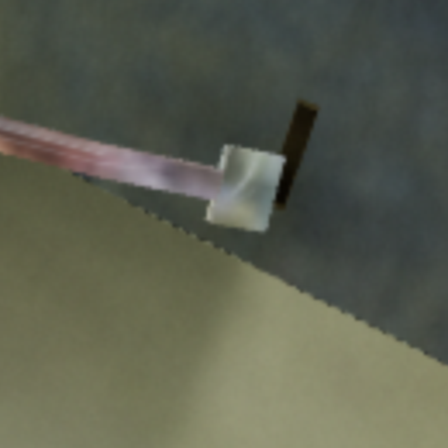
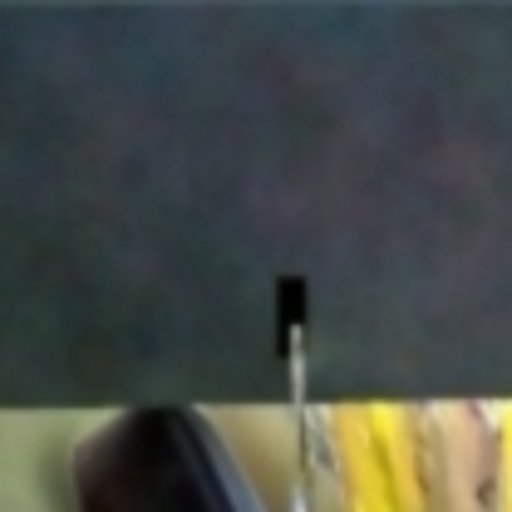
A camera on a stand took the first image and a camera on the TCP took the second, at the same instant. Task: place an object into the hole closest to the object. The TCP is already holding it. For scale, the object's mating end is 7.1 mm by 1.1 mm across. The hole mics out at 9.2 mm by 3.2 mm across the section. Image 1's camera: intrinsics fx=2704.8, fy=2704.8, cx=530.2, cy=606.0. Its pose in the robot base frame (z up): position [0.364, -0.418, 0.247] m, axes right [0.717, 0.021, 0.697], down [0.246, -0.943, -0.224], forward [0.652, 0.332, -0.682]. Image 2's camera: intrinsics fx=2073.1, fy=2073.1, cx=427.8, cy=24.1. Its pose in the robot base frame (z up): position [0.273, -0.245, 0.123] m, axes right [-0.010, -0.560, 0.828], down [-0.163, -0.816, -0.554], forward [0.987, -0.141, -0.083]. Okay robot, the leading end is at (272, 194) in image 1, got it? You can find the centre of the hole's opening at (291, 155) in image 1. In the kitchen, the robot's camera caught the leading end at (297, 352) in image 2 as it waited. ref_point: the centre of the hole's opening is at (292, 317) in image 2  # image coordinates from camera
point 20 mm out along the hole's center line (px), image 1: (112, 96)
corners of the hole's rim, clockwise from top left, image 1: (298, 103), (317, 111), (284, 207), (265, 198)
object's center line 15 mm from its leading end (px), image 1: (135, 165)
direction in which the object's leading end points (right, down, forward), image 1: [0.74, 0.07, 0.67]
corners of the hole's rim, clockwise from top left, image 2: (277, 279), (305, 279), (306, 354), (278, 355)
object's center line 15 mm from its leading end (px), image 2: (299, 418)
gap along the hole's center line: 0.9 mm
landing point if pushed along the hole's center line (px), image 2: (297, 349)
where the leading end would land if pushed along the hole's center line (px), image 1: (280, 196)
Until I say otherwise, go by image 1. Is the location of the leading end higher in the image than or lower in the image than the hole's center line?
lower
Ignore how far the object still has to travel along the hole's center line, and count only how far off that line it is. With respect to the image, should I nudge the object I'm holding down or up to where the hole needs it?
up
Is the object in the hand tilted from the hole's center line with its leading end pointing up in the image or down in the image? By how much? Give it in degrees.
4.4° up
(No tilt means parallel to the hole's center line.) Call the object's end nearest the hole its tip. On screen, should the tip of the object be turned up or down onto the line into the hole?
down
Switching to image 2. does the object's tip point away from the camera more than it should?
no
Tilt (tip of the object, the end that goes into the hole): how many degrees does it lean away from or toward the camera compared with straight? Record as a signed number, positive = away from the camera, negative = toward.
-4.4°
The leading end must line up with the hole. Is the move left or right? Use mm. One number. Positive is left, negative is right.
0.5
